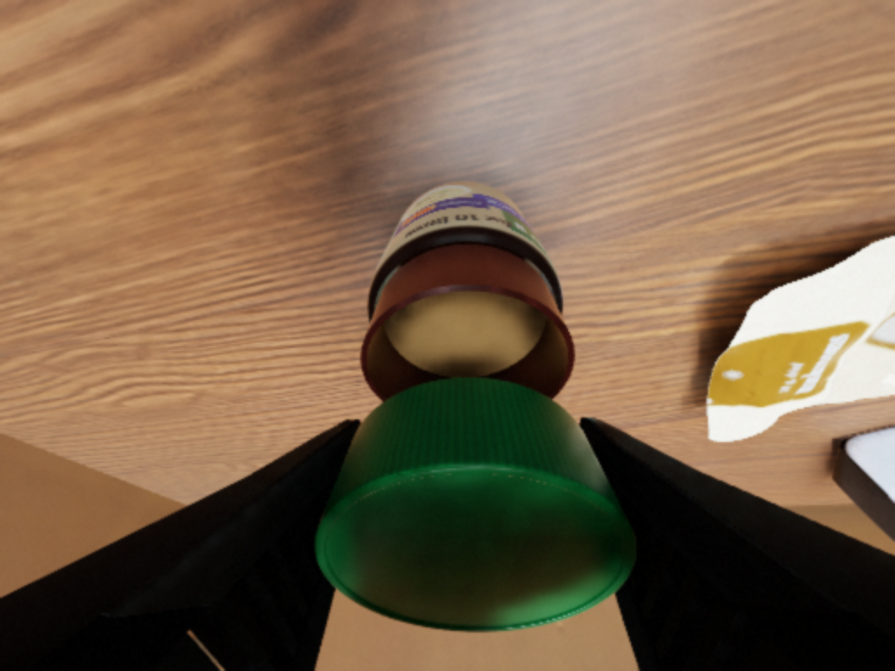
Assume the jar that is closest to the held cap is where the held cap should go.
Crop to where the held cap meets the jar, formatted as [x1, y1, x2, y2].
[320, 140, 790, 610]
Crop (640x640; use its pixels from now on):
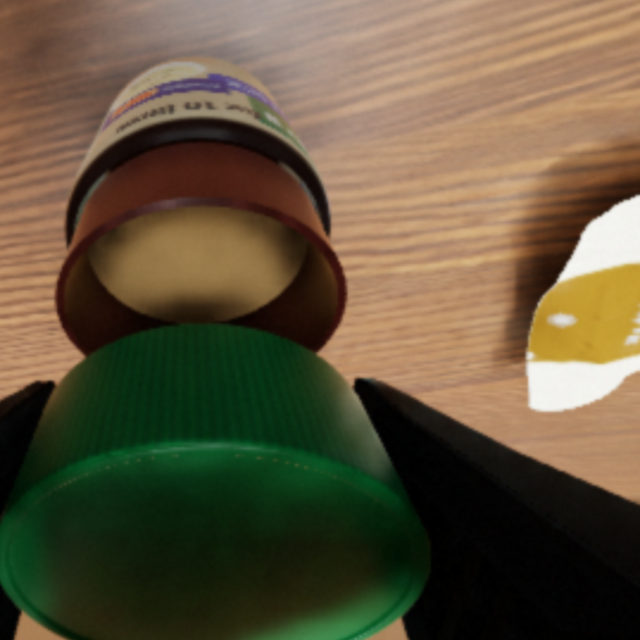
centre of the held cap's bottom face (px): (200, 454)
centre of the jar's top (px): (198, 319)
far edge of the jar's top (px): (200, 393)
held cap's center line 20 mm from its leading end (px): (205, 564)
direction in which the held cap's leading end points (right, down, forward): [0.03, -0.45, 0.89]
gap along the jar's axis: 18.1 mm
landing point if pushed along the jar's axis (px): (198, 378)
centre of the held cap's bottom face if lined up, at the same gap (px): (201, 400)
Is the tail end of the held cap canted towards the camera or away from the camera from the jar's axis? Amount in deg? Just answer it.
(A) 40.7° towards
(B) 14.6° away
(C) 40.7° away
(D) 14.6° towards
D
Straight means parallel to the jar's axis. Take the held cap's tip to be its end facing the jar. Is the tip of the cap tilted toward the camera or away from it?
away
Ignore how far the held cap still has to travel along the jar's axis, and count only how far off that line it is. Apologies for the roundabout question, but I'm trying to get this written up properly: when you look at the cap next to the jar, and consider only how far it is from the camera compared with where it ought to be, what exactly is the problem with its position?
It's too far from the camera
